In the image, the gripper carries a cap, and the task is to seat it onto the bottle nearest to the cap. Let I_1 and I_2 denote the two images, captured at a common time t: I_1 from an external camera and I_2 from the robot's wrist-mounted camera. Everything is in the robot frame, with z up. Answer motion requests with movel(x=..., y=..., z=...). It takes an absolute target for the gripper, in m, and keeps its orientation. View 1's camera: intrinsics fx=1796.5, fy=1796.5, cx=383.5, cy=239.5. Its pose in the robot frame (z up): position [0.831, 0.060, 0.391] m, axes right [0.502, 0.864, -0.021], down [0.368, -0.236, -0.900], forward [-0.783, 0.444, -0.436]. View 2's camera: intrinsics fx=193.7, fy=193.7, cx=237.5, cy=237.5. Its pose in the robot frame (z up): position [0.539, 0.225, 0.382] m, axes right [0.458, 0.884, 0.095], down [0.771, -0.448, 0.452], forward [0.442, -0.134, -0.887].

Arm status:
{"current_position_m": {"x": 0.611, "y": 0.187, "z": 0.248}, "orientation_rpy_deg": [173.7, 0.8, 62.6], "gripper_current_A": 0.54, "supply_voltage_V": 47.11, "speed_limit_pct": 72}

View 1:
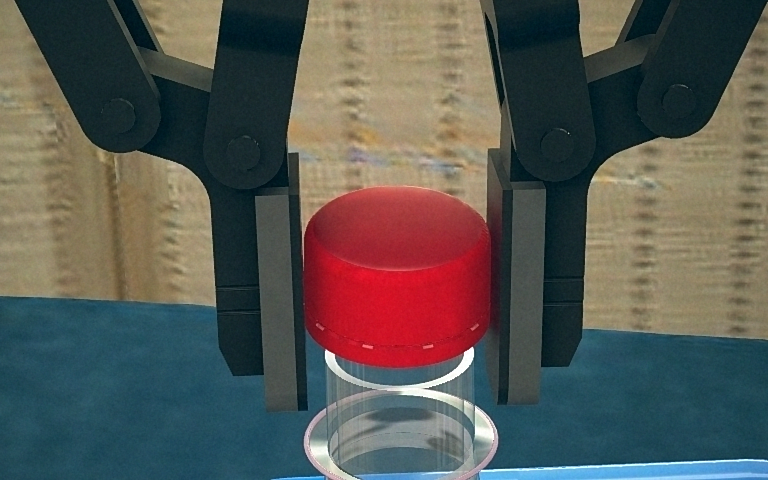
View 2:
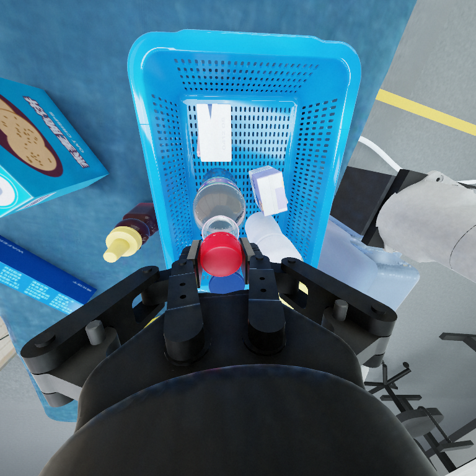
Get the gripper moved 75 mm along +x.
movel(x=0.686, y=0.187, z=0.248)
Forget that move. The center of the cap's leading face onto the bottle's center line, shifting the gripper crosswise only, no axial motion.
movel(x=0.610, y=0.188, z=0.248)
